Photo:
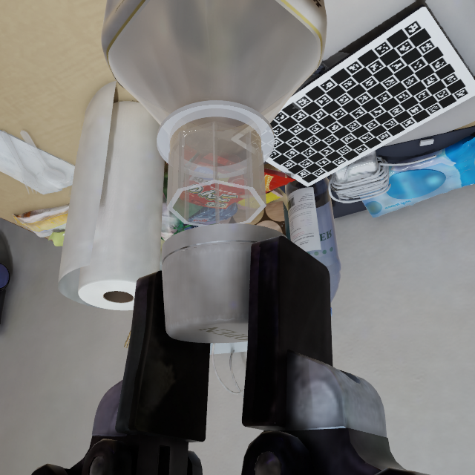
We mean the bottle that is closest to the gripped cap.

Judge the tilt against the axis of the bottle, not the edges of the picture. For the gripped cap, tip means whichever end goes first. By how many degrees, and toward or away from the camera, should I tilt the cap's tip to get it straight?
6 degrees, away from the camera.

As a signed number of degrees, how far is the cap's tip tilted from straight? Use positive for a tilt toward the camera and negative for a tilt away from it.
+6°

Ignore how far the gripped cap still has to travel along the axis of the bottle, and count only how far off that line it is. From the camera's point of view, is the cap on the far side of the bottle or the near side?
The near side

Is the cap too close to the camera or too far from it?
Too close

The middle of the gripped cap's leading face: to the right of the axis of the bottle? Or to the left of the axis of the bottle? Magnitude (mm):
right, 2.1 mm

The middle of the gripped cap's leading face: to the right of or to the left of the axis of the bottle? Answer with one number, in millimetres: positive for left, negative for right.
-2.1

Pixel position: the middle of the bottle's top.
(216, 206)

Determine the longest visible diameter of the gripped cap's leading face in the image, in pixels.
127 px

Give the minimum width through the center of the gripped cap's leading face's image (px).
42 px

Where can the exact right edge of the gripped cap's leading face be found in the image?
(289, 244)

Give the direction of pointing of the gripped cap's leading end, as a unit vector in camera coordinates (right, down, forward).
[-0.05, -0.94, 0.34]

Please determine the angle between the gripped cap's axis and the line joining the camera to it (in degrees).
71°

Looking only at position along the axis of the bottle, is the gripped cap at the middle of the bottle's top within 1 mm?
no

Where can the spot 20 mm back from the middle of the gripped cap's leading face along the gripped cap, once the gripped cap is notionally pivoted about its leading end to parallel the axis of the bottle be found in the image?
(227, 327)

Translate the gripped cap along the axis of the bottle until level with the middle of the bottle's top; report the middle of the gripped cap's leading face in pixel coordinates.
(224, 202)
